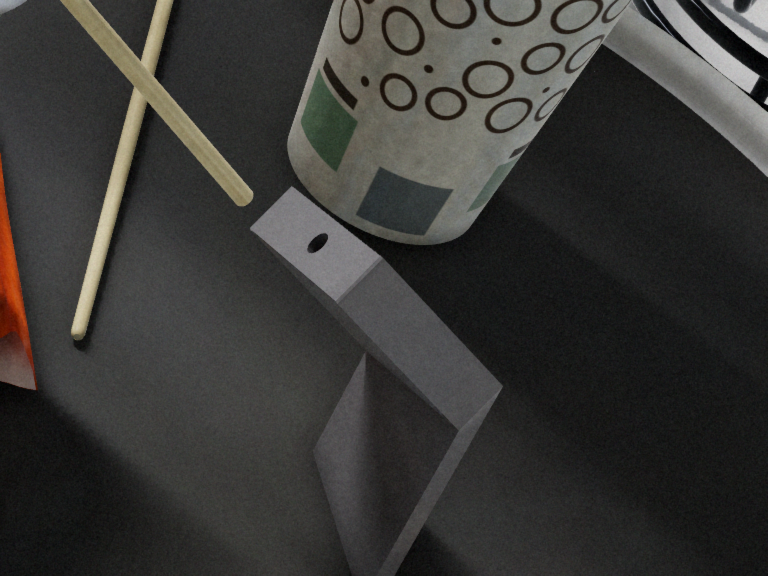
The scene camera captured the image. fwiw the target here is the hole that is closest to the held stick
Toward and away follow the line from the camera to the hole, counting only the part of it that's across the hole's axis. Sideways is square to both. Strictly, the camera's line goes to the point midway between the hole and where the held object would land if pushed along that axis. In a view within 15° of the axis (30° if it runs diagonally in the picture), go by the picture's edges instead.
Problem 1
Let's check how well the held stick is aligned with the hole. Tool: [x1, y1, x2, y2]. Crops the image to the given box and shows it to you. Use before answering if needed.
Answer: [130, 80, 370, 320]
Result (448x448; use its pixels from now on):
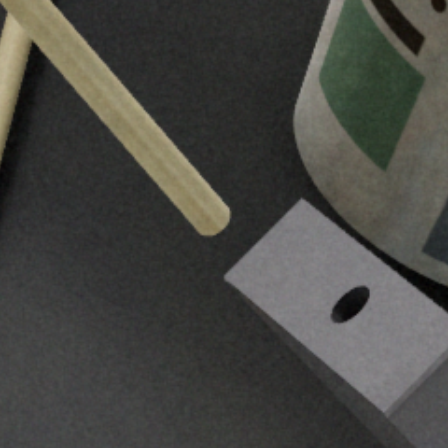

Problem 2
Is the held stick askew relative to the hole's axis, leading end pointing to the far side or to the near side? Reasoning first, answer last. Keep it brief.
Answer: Leading end at [217, 224]
30 mm back along its center line: [76, 60]
If it were straight, that would be at [64, 64]
The difference has a component of 4.7 px to the near side
At about 3.41 px/mm, that's 4.7 / 3.41 = 1.4 mm
Its tail end leans asin(1.4 / 30) = 3° that way, so its leading end points to the far side
Answer: far side

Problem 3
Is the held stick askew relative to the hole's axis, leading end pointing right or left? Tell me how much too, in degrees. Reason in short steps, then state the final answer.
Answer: Leading end at [217, 224]
30 mm back along its center line: [76, 60]
If it were straight, that would be at [64, 64]
The difference has a component of 11.3 px right
At about 8.24 px/mm, that's 11.3 / 8.24 = 1.4 mm
Its tail end leans asin(1.4 / 30) = 3° that way, so its leading end points left
Answer: left, 3°

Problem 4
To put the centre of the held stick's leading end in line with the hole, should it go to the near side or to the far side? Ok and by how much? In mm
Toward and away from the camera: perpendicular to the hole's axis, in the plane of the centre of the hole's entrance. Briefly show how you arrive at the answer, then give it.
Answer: Leading end at [217, 224], hole at [350, 304]
Gap along the axis ≈ 21.1 mm
Pushed straight in, it lands at [320, 332]
Its miss has a component of 0.1 px to the near side
Scale that way ≈ 3.73 px/mm
Offset = 0.1 / 3.73 = 0.0 mm
Answer: 0.0 mm
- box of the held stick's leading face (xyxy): [201, 210, 233, 238]
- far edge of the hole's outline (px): [342, 296]
